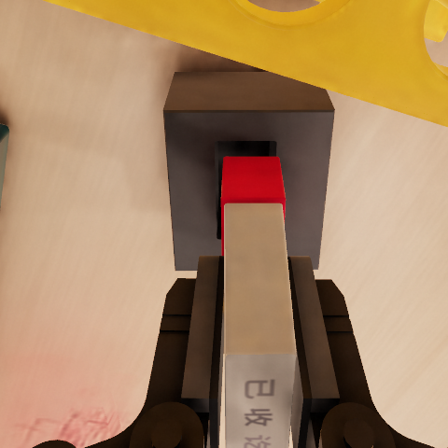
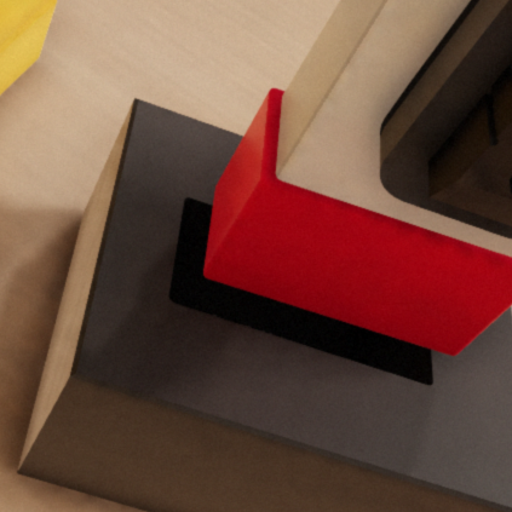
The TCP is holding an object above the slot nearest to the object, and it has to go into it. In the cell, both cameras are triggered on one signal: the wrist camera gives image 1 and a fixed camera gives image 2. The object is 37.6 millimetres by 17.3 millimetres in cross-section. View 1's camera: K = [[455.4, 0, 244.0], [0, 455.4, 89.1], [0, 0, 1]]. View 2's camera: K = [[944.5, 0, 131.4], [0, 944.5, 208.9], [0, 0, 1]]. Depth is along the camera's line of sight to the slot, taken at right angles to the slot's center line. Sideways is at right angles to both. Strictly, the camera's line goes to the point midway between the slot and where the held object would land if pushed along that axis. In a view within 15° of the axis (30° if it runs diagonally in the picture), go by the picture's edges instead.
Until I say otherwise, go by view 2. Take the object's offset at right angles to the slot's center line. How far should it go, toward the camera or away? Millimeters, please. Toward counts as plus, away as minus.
+2.5 mm
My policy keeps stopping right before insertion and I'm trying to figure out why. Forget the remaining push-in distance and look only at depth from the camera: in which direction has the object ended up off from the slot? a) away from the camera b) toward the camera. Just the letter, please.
a
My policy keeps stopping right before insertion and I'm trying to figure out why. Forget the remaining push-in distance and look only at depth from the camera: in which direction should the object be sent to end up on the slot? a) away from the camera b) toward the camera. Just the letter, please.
b
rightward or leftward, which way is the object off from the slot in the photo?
rightward
